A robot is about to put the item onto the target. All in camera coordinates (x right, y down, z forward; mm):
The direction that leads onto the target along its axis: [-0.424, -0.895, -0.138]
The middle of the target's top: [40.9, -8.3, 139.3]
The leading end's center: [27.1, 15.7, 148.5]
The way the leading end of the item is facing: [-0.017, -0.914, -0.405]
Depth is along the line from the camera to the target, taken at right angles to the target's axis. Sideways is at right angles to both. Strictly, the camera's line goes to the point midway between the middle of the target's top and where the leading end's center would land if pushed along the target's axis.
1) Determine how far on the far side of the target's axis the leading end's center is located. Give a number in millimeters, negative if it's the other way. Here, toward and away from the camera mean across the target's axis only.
2

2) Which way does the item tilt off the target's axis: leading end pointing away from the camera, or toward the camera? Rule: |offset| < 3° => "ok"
Toward

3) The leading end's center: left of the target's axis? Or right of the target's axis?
Left

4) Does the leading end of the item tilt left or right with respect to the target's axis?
Right
